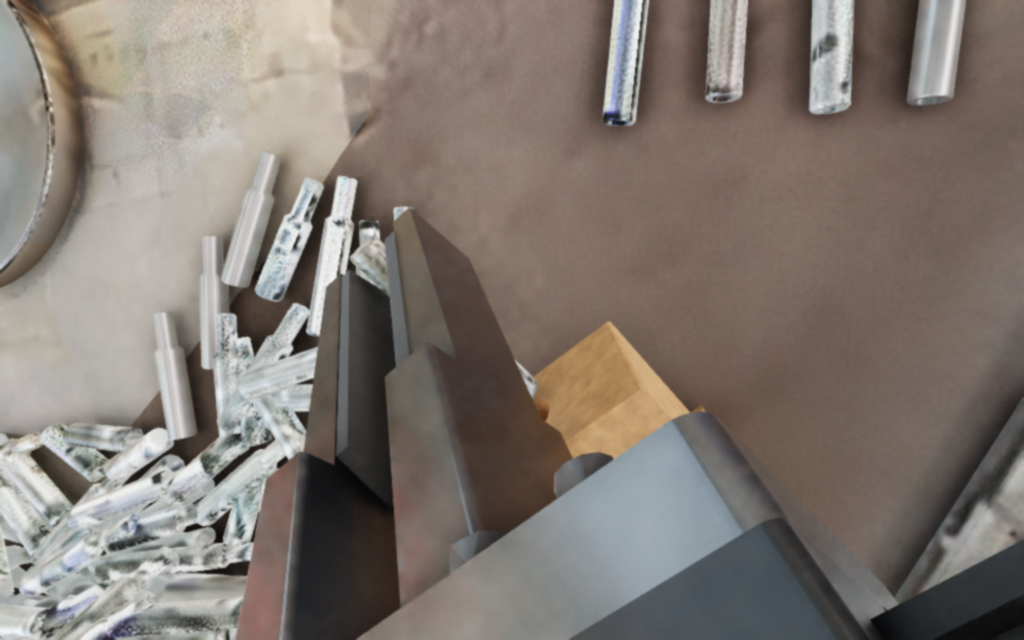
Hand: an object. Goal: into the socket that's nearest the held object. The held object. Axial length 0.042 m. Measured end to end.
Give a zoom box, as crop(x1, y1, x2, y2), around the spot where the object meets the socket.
crop(460, 350, 580, 470)
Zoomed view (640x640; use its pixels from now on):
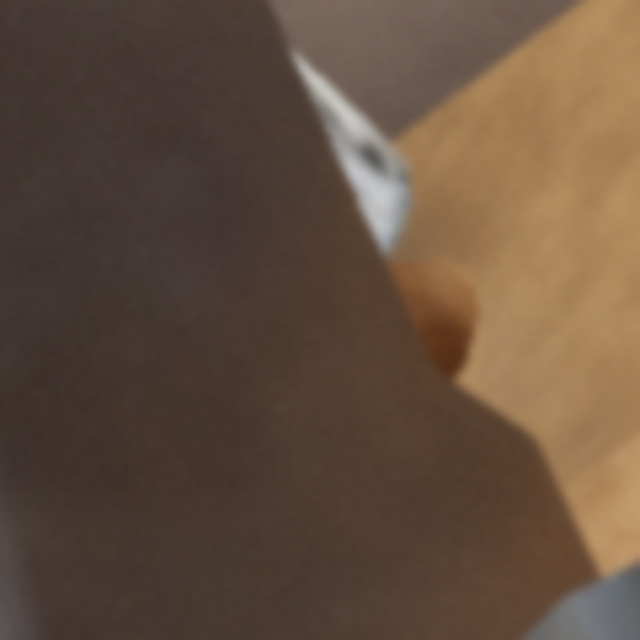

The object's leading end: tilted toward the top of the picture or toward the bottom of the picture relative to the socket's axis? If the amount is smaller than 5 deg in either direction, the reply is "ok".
ok

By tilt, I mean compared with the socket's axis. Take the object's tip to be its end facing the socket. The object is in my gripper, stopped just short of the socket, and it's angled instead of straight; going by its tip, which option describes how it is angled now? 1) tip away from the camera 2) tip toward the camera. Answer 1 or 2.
2

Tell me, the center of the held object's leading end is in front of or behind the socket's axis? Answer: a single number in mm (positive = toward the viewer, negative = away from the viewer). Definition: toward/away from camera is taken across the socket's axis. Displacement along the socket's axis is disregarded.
-6

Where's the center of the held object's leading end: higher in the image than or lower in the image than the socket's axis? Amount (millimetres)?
2 mm higher

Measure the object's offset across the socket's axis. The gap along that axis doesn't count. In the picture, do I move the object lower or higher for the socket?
Move it lower in the picture.
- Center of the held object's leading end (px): (329, 254)
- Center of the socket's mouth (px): (369, 370)
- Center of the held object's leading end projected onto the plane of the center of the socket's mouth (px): (349, 273)
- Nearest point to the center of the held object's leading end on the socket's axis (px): (348, 351)
